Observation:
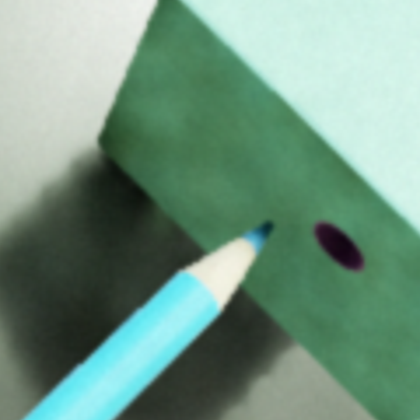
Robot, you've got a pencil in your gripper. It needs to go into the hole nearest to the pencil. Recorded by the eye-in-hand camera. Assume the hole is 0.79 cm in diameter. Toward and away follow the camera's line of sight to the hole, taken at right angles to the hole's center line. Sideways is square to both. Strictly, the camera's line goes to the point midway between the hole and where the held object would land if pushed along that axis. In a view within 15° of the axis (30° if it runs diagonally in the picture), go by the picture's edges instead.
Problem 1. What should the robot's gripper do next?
Tilt the pencil's tail end 3 deg away from the camera, pivoting on its leading end. Shift the pencil 8.2 mm down in the image and 1.8 mm towards the camera. Then guide it straight in.
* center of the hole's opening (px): [338, 246]
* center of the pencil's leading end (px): [272, 222]
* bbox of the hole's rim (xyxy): [315, 223, 362, 269]
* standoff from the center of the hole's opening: 3.5 mm
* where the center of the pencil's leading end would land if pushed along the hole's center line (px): [289, 205]
